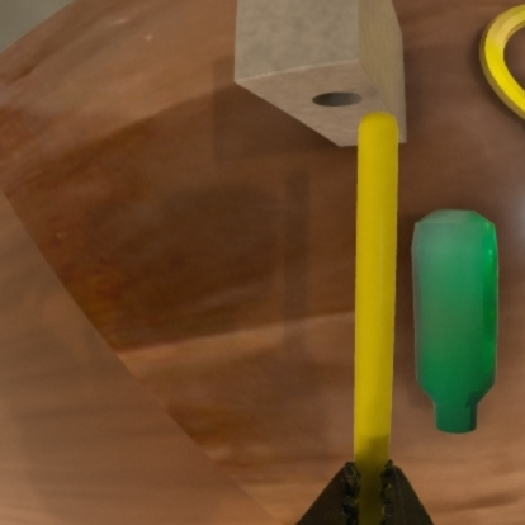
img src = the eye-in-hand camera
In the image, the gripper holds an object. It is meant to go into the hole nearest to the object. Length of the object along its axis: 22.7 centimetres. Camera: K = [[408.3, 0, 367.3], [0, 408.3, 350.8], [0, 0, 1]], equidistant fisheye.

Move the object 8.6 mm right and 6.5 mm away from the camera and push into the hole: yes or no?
No. That move goes the wrong way. Tilt the object's tail end 3.4 degrees right and 3.8 degrees away from the camera, pivoting on its leading end. Shift the object 8.6 mm left and 6.5 mm away from the camera. Then slide it straight in.
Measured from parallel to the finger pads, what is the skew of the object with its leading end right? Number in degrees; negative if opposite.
0.7
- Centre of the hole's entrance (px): (337, 99)
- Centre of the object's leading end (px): (378, 114)
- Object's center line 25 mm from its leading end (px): (375, 232)
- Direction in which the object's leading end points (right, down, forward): [0.03, -0.97, -0.24]
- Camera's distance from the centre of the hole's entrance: 9.6 cm
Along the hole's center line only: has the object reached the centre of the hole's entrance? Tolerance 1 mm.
No
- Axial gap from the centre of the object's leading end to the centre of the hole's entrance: 5.8 mm
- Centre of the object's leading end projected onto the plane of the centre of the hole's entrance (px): (377, 89)
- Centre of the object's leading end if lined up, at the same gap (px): (338, 123)
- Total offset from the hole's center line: 10.8 mm
